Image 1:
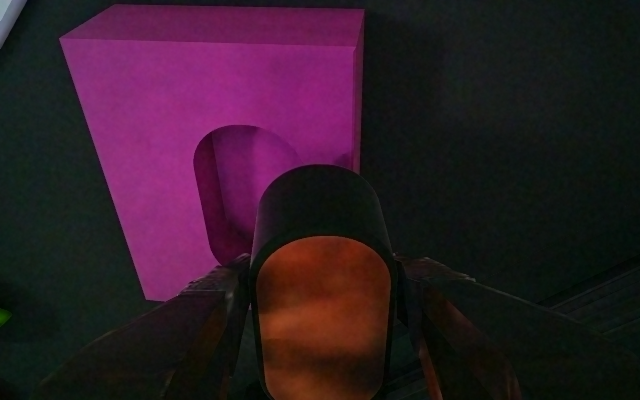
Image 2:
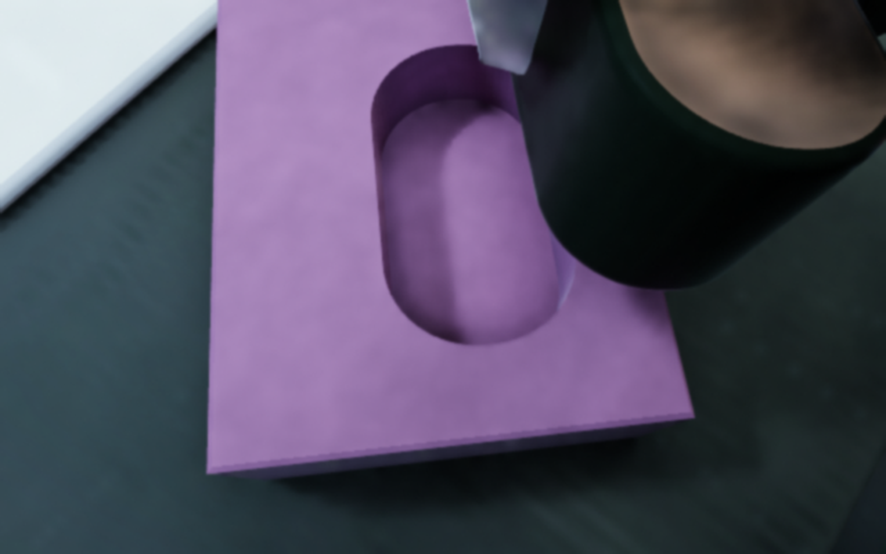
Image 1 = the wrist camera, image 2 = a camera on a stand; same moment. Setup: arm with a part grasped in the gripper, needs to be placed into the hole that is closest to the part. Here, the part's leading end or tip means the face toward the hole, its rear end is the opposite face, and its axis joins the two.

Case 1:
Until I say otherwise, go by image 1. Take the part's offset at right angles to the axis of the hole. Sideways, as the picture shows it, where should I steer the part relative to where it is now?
Further left

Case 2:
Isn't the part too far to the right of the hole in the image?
Yes

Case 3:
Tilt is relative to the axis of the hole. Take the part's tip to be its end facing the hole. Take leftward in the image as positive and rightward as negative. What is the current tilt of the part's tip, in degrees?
8°

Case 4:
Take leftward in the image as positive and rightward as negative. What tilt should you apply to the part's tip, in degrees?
-8°

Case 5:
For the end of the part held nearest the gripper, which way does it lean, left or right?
right

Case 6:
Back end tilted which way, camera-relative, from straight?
Toward the camera.
